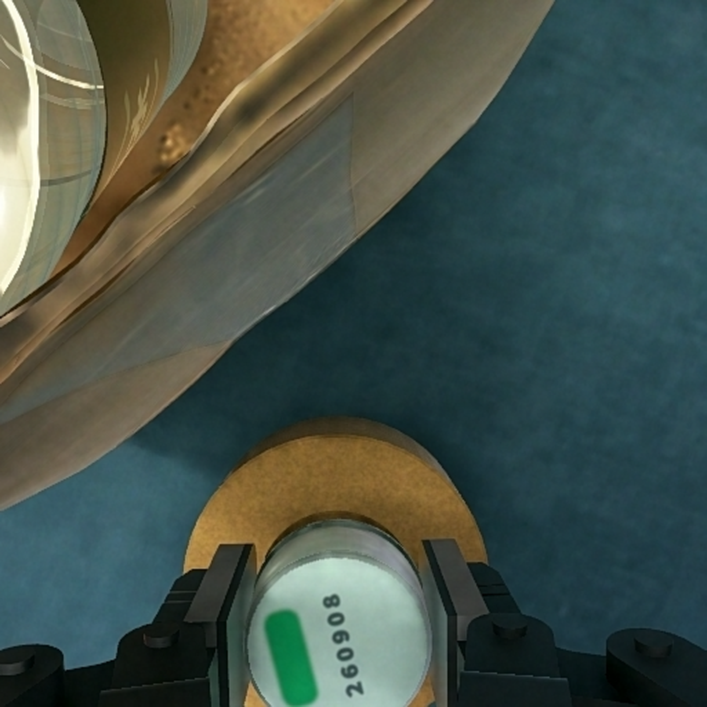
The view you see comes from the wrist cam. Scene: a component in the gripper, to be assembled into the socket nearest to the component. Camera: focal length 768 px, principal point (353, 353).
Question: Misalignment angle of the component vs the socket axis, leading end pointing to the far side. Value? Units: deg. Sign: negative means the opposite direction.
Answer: 1
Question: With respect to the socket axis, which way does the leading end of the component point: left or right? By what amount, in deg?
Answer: 0°
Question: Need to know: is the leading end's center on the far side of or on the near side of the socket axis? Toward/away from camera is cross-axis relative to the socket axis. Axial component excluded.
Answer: near side
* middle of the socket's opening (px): (336, 587)
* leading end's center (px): (338, 603)
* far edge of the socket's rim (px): (334, 663)
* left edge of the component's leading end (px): (252, 601)
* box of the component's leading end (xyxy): [252, 518, 424, 688]
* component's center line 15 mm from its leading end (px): (337, 634)
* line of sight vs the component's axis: 20°
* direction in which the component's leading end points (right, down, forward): [-0.01, -0.04, 1.00]
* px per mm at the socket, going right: 4.2
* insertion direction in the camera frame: [-0.01, -0.05, 1.00]
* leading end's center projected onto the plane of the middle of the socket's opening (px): (339, 555)
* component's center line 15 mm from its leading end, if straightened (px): (337, 635)
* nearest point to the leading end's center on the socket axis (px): (334, 642)
